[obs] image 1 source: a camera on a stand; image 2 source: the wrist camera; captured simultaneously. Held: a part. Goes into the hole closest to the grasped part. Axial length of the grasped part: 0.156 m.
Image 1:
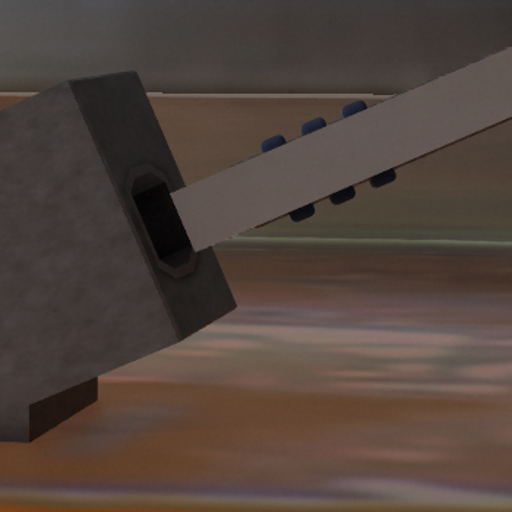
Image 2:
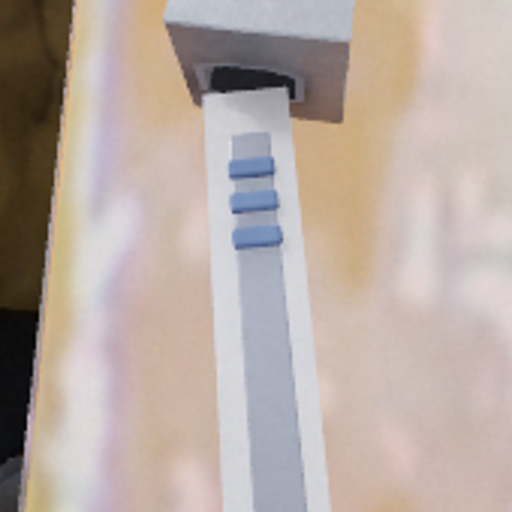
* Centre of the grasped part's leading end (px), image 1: [184, 223]
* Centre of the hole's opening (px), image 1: [162, 219]
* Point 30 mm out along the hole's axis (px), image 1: [330, 147]
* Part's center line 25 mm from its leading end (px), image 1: [327, 161]
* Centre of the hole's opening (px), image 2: [250, 83]
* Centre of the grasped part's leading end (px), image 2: [246, 99]
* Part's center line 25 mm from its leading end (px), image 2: [255, 209]
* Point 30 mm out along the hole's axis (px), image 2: [227, 214]
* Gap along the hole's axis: 3 mm
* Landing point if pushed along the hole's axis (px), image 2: [248, 86]
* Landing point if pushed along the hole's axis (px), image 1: [166, 231]
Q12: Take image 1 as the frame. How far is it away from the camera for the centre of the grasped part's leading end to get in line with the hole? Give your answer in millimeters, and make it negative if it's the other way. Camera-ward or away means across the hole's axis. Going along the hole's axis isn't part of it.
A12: 0
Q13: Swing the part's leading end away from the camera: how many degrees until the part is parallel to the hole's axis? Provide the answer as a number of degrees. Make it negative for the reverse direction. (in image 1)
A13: 14
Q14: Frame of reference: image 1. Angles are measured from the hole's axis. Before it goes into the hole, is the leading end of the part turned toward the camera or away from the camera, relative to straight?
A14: toward
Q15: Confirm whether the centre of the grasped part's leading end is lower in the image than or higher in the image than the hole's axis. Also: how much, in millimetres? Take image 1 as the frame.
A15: 2 mm lower
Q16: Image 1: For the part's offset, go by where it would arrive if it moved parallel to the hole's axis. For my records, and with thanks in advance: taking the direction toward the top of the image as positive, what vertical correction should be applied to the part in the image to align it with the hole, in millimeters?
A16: +2 mm
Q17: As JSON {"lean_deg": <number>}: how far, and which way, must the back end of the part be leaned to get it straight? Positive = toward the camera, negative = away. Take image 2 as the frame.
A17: {"lean_deg": -2}
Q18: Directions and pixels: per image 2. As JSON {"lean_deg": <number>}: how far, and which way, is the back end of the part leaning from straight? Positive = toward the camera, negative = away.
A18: {"lean_deg": 2}
